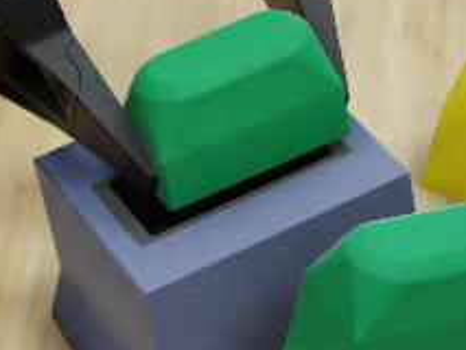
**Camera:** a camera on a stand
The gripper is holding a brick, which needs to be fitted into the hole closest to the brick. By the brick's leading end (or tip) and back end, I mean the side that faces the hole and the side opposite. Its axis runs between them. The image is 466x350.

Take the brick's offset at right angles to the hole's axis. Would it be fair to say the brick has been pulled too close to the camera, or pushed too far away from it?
pushed

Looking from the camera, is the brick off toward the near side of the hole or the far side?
Far side

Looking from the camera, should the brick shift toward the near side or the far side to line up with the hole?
Near side

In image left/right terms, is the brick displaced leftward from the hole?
No

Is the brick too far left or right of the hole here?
right

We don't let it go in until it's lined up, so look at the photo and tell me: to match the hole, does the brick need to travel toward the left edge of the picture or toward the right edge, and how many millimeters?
Toward the left edge, 7 mm
